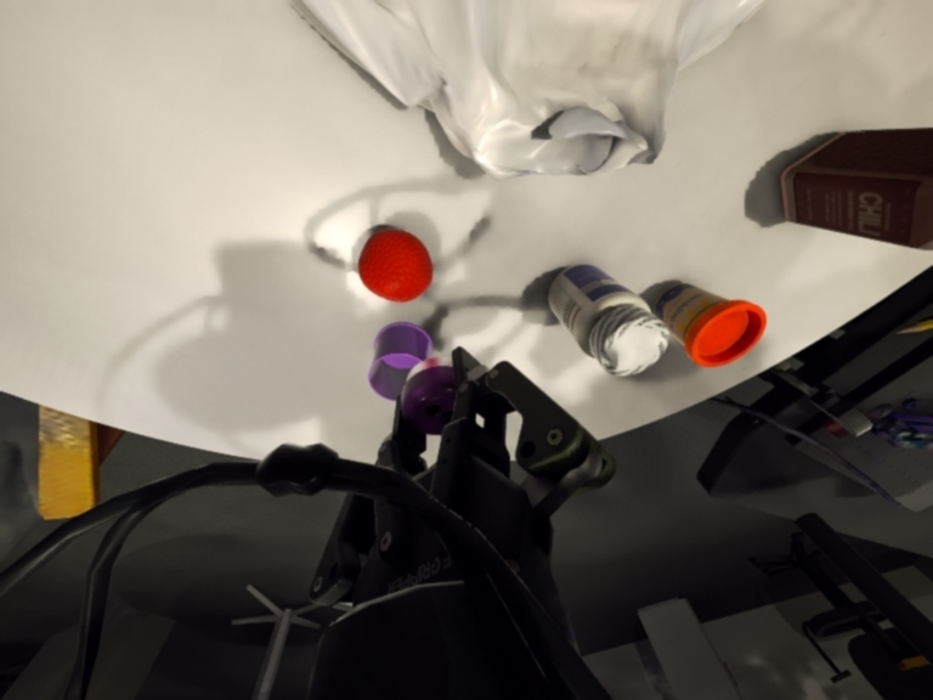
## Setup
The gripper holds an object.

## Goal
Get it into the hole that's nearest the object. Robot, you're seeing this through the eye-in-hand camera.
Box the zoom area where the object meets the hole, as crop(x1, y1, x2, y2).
crop(330, 270, 560, 500)
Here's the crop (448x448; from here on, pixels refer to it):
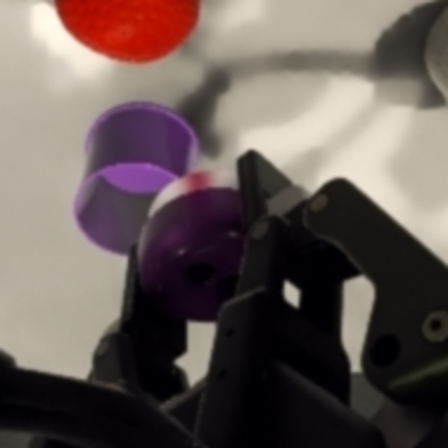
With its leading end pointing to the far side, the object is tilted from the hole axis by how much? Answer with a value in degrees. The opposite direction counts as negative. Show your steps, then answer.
If it were straight, the object would be seen about 39° from end-on
It's seen about 42° from end-on
Its back end leans 42 - 39 = 3° to the far side, so its leading end points to the near side
Answer: -3
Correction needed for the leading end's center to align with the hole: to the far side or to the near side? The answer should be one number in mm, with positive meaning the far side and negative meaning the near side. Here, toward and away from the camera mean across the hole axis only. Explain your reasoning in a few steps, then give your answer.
Leading end at (210, 218), hole at (135, 212)
Gap along the axis ≈ 21.1 mm
Pushed straight in, it lands at (208, 181)
Its miss has a component of 33.2 px to the near side
Scale that way ≈ 2.22 px/mm
Offset = 33.2 / 2.22 = 15.0 mm
Answer: 15.0
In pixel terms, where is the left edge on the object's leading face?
(148, 219)
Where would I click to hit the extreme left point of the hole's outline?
(77, 210)
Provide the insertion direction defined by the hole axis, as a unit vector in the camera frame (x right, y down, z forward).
[-0.10, -0.55, 0.83]
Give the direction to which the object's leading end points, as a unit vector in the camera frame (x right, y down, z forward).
[-0.16, -0.59, 0.79]
